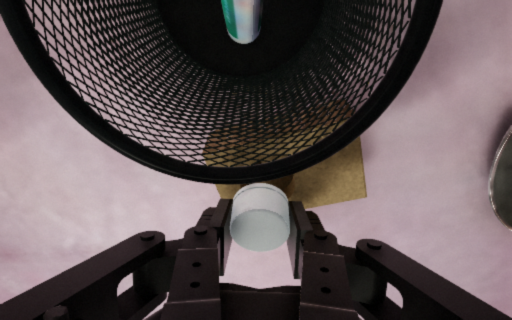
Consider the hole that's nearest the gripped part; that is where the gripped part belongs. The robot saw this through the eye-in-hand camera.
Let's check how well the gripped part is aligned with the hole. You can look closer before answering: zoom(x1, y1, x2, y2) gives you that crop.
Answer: zoom(210, 140, 340, 270)
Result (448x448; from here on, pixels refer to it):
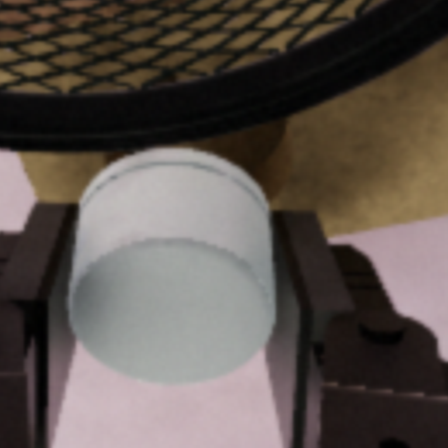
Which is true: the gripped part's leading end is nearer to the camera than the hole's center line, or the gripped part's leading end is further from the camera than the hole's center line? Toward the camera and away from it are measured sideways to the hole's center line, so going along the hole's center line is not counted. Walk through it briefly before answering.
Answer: Leading end at (174, 224), hole at (198, 153)
Gap along the axis ≈ 10.6 mm
Pushed straight in, it lands at (175, 182)
Its miss has a component of 28.8 px further from the camera
Scale that way ≈ 5.03 px/mm
Offset = 28.8 / 5.03 = 5.7 mm
Answer: Further
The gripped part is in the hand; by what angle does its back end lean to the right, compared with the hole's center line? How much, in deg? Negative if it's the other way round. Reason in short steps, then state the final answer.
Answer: Leading end at (174, 224)
10 mm back along its center line: (172, 270)
If it were straight, that would be at (172, 268)
The difference has a component of 0.1 px to the right
At about 6.89 px/mm, that's 0.1 / 6.89 = 0.0 mm
Its back end leans asin(0.0 / 10) = 0° that way
Answer: 0
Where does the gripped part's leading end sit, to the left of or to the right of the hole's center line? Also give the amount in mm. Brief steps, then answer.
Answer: Leading end at (174, 224), hole at (198, 153)
Gap along the axis ≈ 10.6 mm
Pushed straight in, it lands at (175, 182)
Its miss has a component of 22.8 px to the left
Scale that way ≈ 6.23 px/mm
Offset = 22.8 / 6.23 = 3.7 mm
Answer: 3.7 mm left
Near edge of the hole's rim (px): (200, 72)
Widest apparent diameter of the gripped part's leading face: 194 px
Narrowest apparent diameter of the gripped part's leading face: 146 px
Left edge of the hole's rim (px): (103, 151)
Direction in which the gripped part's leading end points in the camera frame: [0.03, -0.55, 0.84]
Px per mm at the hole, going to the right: 6.3
